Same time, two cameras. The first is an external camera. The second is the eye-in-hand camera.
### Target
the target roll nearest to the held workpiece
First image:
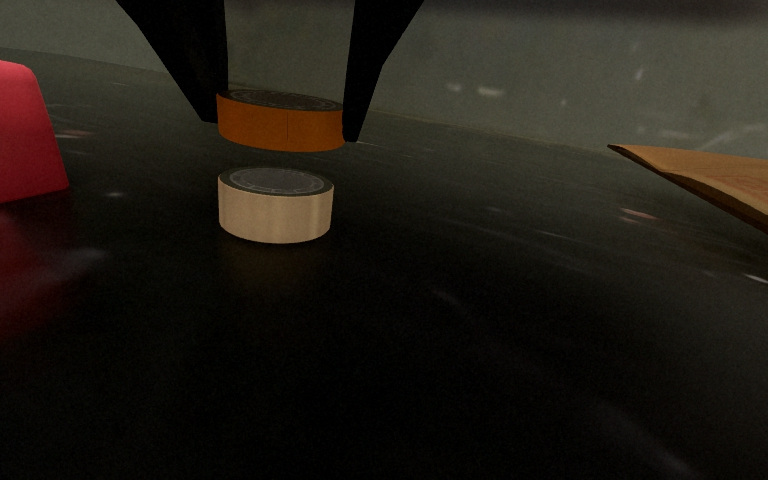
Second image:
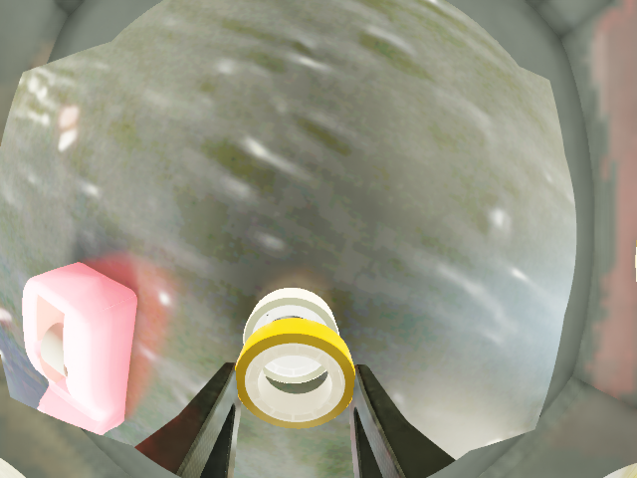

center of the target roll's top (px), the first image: (278, 179)
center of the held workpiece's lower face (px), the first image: (284, 135)
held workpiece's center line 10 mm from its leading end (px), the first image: (285, 106)
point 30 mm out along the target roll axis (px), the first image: (281, 95)
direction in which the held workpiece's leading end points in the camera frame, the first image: [-0.14, 0.88, 0.45]
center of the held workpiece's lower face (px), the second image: (295, 368)
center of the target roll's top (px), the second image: (291, 342)
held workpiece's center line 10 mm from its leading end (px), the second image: (294, 382)
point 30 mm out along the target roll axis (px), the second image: (288, 377)
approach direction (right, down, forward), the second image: [-0.06, -0.05, 1.00]
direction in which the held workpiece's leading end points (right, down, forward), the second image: [-0.04, -0.11, 0.99]
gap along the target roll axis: 17.1 mm
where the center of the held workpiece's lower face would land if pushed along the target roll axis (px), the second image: (296, 349)
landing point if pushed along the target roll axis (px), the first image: (282, 182)

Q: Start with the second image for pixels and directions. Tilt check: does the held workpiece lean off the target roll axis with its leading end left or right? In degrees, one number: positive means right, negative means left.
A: 0.8

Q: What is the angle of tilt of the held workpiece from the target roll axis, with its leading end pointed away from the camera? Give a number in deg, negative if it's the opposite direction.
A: -3.9

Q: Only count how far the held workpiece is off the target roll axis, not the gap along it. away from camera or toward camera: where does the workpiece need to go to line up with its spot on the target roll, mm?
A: toward camera, 3.2 mm

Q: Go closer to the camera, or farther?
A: Closer.

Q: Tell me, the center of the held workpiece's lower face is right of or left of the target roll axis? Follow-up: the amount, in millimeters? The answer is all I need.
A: 2.3 mm right

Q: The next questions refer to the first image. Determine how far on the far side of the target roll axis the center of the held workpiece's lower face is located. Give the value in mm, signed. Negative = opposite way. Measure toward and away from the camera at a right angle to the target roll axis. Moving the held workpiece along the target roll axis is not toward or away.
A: -3.6

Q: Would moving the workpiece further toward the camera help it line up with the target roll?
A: No
